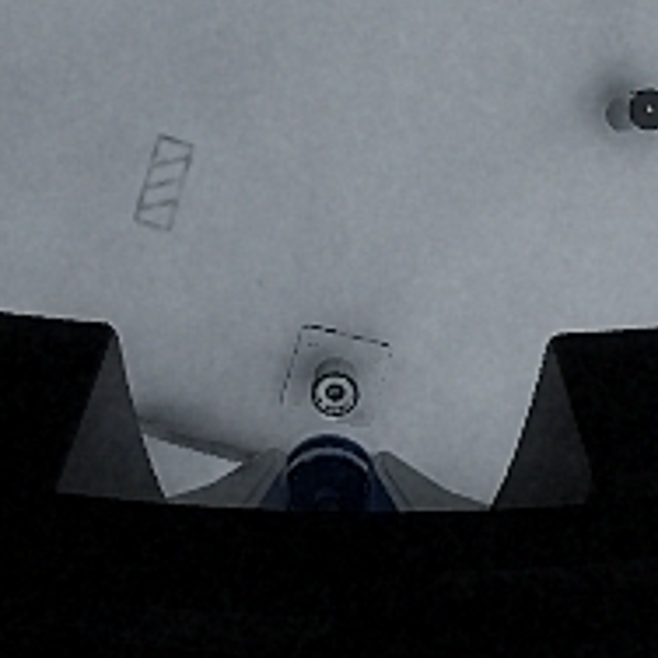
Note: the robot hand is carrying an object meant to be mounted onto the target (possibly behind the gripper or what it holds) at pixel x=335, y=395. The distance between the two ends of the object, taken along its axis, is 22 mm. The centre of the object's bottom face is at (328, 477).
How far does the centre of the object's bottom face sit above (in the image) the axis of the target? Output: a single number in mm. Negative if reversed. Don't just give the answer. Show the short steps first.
Leading end at (328, 477), target at (335, 395)
Gap along the axis ≈ 33.1 mm
Pushed straight on, it lands at (331, 426)
Its miss has a component of 31.4 px down in the image
Scale that way ≈ 5.19 px/mm
Offset = 31.4 / 5.19 = 6.1 mm
=> -6.1

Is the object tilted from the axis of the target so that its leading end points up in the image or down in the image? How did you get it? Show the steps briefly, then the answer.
Leading end at (328, 477)
20 mm back along its center line: (327, 506)
If it were straight, that would be at (326, 518)
The difference has a component of 12.3 px up in the image
At about 6.67 px/mm, that's 12.3 / 6.67 = 1.8 mm
Its tail end leans asin(1.8 / 20) = 5° that way, so its leading end points down in the image
=> down

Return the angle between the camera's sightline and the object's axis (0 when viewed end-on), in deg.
12°
